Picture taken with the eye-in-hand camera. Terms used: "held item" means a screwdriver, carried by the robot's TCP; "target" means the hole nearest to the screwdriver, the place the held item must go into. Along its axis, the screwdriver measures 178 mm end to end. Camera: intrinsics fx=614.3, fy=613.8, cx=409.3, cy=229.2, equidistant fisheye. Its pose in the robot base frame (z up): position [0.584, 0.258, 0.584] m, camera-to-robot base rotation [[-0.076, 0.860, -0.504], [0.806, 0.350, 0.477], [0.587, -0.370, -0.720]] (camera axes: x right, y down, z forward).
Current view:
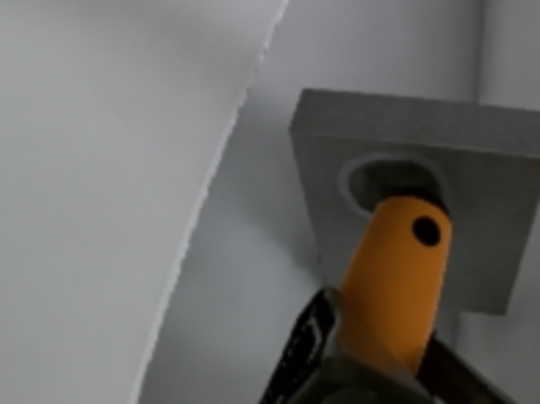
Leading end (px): x=418, y=204
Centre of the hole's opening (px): x=394, y=190
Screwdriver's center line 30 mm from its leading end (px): x=390, y=291
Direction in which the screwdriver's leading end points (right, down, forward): [0.26, -0.79, 0.56]
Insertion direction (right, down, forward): [0.14, -0.83, 0.54]
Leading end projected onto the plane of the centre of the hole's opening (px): x=420, y=189
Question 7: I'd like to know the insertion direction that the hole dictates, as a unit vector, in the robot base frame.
[-1.00, 0.08, 0.00]
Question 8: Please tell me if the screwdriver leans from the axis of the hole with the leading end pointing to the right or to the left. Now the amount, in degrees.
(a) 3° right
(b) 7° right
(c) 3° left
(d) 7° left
b
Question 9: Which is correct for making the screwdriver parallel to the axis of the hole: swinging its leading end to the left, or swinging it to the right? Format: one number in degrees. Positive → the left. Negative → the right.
7
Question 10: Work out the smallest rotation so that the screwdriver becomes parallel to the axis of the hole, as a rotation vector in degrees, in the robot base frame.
[0, -2, 7]
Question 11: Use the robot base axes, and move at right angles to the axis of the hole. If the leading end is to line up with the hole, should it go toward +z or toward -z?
-z
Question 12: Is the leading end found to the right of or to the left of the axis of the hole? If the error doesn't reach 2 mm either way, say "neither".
Right
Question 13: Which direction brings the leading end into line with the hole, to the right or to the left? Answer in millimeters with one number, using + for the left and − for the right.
7.6
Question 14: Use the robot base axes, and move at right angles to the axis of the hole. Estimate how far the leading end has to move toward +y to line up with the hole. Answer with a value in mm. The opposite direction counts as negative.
-5.1
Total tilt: 7°
